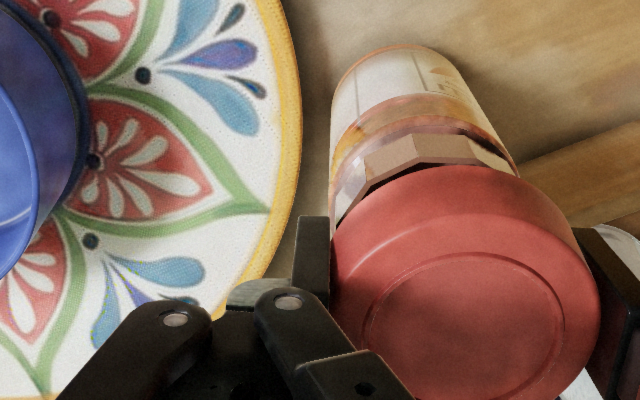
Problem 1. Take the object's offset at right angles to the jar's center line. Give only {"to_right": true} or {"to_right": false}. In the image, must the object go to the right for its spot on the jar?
{"to_right": false}
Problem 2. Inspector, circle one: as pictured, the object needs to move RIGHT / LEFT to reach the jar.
Left
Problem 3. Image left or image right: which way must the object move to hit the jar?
Image left
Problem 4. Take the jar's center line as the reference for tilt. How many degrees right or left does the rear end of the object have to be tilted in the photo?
2° right.
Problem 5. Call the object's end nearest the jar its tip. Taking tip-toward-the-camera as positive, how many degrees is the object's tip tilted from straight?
4 degrees
